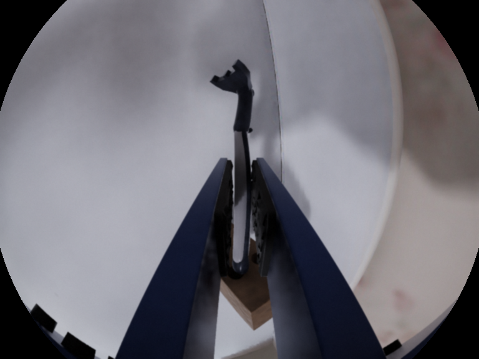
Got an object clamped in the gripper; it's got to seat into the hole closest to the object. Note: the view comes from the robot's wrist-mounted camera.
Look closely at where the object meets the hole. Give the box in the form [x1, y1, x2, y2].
[190, 210, 290, 310]
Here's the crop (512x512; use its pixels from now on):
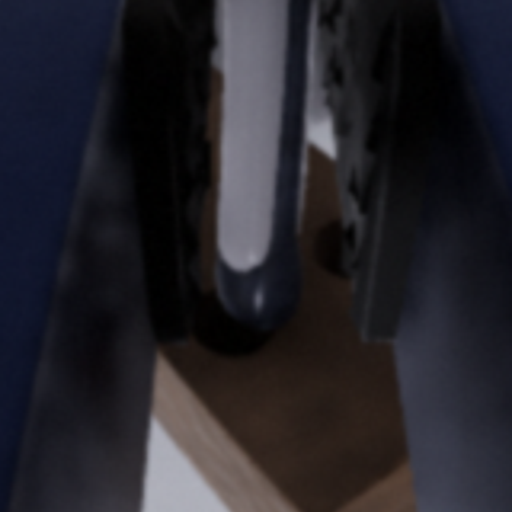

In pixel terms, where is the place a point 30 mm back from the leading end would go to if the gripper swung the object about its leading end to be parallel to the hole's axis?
[228, 124]

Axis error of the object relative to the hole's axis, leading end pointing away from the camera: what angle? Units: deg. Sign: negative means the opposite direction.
-12

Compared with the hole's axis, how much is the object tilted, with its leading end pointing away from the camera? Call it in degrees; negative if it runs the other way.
-12

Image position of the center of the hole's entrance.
[231, 320]

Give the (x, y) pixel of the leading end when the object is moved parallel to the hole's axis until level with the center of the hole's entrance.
[260, 320]

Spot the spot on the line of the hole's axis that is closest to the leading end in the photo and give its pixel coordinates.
[229, 311]

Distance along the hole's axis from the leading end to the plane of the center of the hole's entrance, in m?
0.0018 m

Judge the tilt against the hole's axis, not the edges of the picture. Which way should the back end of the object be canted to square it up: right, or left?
It should be canted left.

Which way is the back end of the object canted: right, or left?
It's canted right.

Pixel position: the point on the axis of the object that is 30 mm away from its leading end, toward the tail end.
[261, 89]

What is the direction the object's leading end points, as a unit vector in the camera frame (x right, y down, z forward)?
[0.00, 0.99, 0.13]

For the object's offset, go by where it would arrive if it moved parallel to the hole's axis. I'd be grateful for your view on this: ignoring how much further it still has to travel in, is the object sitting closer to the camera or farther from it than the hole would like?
closer

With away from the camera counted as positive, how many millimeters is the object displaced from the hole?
-0.9 mm

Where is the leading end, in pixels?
[259, 312]

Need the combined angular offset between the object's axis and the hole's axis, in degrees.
14°
